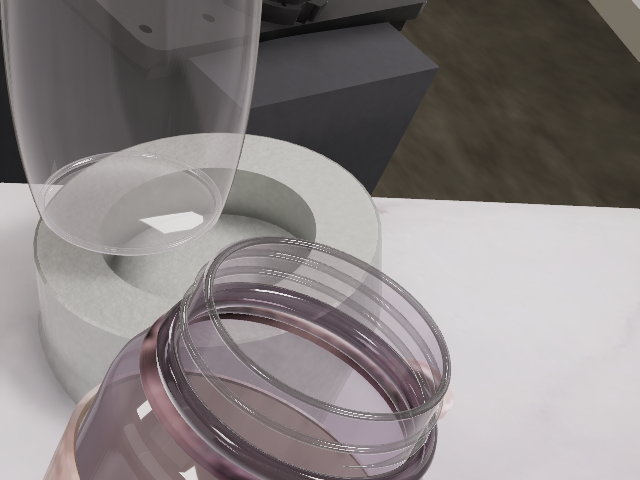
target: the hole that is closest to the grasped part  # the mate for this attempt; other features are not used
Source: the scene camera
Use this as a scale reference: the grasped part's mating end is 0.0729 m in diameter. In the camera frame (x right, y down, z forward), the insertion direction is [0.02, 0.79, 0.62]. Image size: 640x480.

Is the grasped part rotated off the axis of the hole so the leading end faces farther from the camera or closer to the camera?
Closer

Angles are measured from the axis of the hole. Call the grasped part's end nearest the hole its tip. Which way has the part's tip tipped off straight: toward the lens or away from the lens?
Toward the lens, by 3.7°.

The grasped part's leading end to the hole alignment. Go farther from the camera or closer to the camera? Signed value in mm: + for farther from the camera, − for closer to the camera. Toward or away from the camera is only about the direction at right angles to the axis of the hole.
-8

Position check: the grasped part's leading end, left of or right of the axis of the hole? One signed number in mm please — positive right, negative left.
-26

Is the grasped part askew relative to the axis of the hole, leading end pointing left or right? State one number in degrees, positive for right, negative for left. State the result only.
-4.4

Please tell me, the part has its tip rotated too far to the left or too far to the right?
Too far to the left.
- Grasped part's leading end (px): (130, 205)
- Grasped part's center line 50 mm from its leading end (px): (130, 78)
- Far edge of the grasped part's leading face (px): (127, 156)
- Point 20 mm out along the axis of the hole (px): (204, 185)
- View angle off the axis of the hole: 52.3 degrees
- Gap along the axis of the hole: 8 mm
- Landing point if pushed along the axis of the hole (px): (131, 224)
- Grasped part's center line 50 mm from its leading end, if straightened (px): (119, 84)
